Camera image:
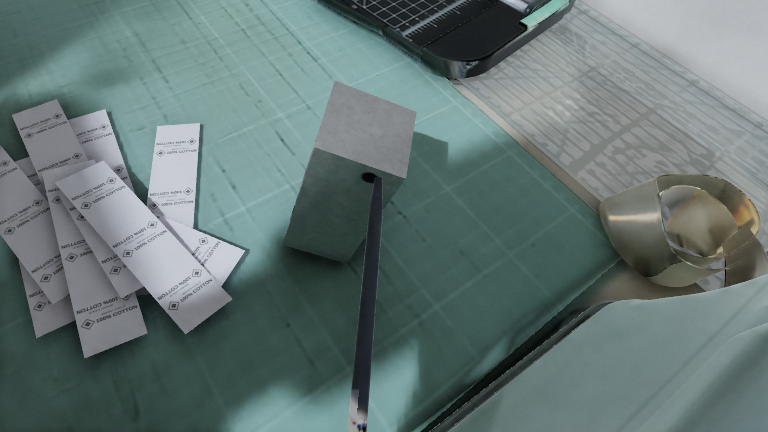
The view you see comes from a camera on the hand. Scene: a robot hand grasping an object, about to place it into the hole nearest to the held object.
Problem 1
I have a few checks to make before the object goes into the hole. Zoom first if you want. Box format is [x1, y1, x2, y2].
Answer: [280, 130, 400, 250]
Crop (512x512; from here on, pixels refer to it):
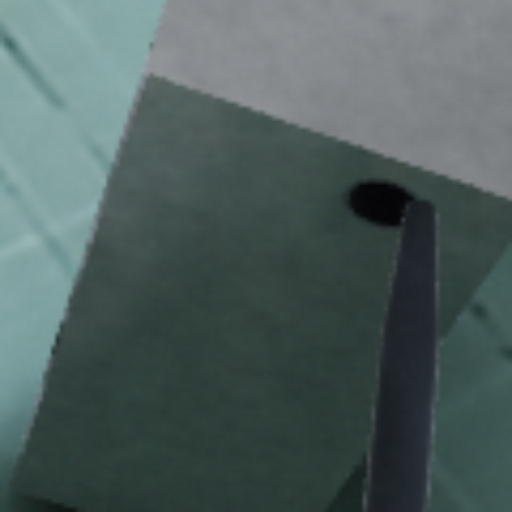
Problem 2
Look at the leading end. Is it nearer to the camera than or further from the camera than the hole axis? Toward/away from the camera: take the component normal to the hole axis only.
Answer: Nearer
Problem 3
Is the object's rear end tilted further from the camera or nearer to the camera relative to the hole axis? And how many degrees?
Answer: Further, 1°
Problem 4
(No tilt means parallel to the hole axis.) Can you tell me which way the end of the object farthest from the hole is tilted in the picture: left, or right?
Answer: Right
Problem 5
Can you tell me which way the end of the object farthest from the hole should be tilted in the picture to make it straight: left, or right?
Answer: Left
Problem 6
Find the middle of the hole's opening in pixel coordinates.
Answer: (382, 204)
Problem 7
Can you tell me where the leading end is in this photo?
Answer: (421, 208)
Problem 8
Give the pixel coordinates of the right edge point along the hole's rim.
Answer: (417, 211)
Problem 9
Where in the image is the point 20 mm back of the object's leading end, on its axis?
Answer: (402, 425)
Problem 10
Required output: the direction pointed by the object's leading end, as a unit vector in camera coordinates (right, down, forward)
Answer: [0.06, -0.85, 0.52]
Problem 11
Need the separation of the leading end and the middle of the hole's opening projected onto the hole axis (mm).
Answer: 2.6 mm
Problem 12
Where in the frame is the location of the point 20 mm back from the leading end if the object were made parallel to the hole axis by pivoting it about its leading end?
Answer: (378, 419)
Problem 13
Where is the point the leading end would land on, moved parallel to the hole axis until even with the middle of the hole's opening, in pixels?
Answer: (426, 184)
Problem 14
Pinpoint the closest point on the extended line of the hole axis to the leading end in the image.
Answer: (377, 228)
